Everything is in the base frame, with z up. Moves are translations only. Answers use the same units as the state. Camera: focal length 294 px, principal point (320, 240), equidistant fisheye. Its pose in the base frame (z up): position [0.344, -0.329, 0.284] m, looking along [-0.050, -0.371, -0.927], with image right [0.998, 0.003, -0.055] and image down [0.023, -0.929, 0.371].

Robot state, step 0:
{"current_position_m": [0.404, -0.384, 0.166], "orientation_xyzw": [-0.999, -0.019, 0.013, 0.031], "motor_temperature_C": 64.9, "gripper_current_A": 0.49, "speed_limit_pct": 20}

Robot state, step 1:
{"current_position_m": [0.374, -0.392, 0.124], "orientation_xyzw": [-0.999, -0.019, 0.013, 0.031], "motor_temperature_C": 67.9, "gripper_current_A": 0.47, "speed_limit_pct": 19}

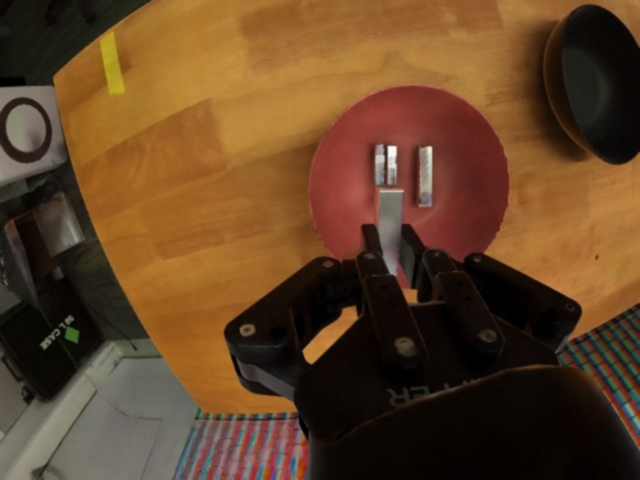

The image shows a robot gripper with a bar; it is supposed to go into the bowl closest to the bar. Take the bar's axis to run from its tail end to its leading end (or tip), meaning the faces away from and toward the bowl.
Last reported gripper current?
0.47 A
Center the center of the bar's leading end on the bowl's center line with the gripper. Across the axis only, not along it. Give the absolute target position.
[0.409, -0.381, 0.124]
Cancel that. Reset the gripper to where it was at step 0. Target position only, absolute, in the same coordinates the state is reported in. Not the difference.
[0.404, -0.384, 0.166]
